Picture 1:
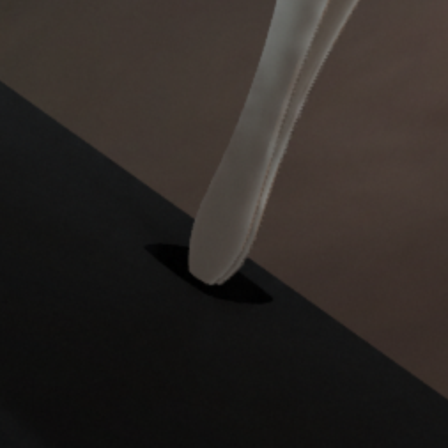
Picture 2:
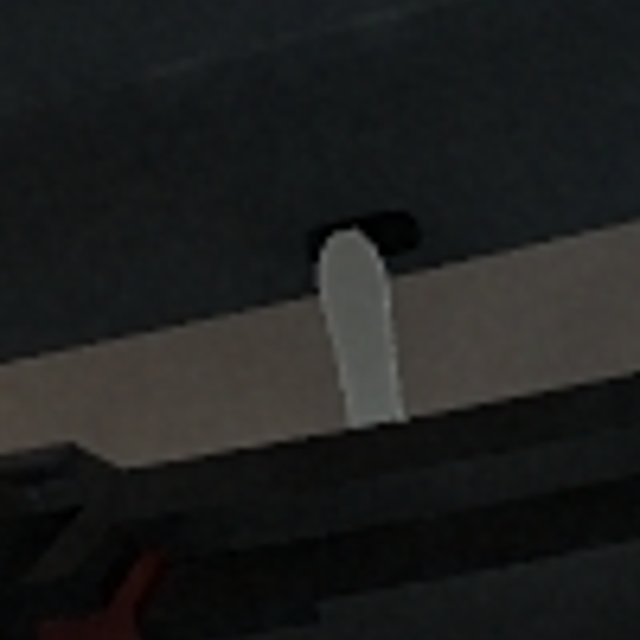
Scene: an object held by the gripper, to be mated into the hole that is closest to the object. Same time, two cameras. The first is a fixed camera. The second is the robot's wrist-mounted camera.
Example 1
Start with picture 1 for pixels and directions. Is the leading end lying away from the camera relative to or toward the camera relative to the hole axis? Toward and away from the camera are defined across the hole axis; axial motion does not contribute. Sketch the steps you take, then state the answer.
Picture 1: leading end at [205, 277], hole at [209, 273]
Picture 2: leading end at [344, 237], hole at [362, 240]
Let g be the gap along the axis, d the offset away from picture 1's camera, and s the offset to the right in picture 1
s ≈ -0.1 mm
In picture 1 it looks -0.5 mm out along the axis: 0.96 g + 0.29 d = -0.5
In picture 2 it looks -1.6 mm across the axis (right is positive): 0.74 d - 0.67 s = -1.6
Solving: g = 0.2 mm, d = -2.3 mm
=> toward
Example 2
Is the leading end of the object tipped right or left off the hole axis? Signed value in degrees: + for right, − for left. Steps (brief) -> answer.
Leading end at [205, 277]
20 mm back along its center line: [286, 75]
If it were straight, that would be at [300, 80]
The difference has a component of 15.1 px left
At about 11.68 px/mm, that's 15.1 / 11.68 = 1.3 mm
Its rear end leans asin(1.3 / 20) = 4° that way, so its leading end points right
=> 4
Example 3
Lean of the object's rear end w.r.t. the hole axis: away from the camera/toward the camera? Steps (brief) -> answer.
Leading end at [205, 277]
20 mm back along its center line: [286, 75]
If it were straight, that would be at [300, 80]
The difference has a component of 1.0 px toward the camera
At about 1.26 px/mm, that's 1.0 / 1.26 = 0.8 mm
Its rear end leans asin(0.8 / 20) = 2° that way, so its leading end points away from the camera
=> toward
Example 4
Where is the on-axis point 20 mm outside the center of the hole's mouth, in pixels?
[302, 80]
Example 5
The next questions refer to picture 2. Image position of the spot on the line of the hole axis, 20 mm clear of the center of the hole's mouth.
[395, 438]
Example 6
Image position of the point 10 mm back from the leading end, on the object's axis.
[361, 331]
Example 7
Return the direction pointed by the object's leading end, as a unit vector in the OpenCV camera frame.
[-0.16, -0.81, 0.56]
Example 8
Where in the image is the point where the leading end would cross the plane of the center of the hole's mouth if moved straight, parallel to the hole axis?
[344, 235]
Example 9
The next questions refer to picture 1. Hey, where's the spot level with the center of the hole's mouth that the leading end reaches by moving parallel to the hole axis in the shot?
[205, 279]
